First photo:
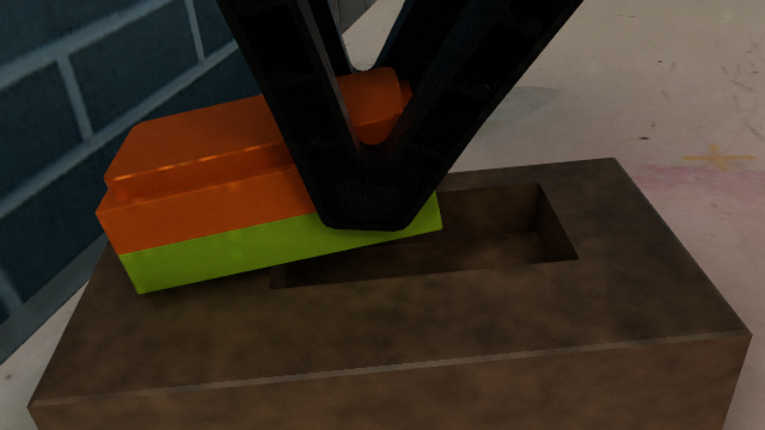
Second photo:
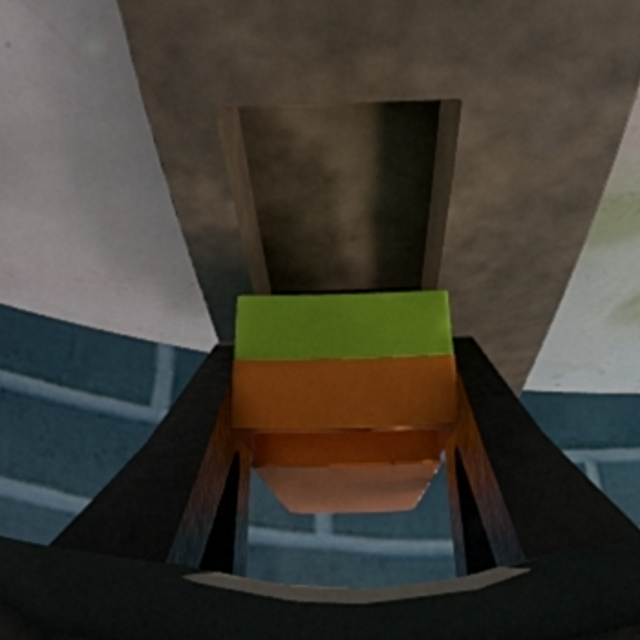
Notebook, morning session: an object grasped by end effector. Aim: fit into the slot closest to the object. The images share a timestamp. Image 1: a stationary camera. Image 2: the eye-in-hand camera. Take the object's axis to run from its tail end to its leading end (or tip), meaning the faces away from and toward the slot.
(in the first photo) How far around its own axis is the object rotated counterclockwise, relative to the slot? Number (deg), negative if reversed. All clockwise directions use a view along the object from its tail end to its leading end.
0

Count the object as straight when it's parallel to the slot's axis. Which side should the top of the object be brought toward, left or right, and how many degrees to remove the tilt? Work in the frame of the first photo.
Right, 8°

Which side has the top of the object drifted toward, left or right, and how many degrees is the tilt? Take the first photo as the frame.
Left, 8°

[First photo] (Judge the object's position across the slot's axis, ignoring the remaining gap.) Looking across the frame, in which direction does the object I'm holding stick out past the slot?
To the left.

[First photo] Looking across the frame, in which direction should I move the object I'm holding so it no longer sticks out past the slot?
To the right.
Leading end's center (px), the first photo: (291, 220)
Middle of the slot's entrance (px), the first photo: (416, 231)
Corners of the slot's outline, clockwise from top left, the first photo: (278, 207), (538, 182), (579, 259), (268, 289)
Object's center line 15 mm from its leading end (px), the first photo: (271, 161)
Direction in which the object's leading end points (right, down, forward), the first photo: [0.21, 0.82, 0.54]
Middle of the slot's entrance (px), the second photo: (344, 255)
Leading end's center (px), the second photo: (346, 364)
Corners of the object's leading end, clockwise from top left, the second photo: (236, 295), (447, 289), (417, 405), (281, 409)
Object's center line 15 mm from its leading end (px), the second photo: (348, 441)
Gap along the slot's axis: 5.7 mm
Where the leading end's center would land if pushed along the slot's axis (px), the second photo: (345, 338)
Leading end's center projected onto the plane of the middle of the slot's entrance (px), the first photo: (295, 242)

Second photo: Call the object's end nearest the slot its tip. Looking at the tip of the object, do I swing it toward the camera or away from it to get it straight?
Away

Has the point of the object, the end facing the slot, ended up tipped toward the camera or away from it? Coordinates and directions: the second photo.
Toward the camera
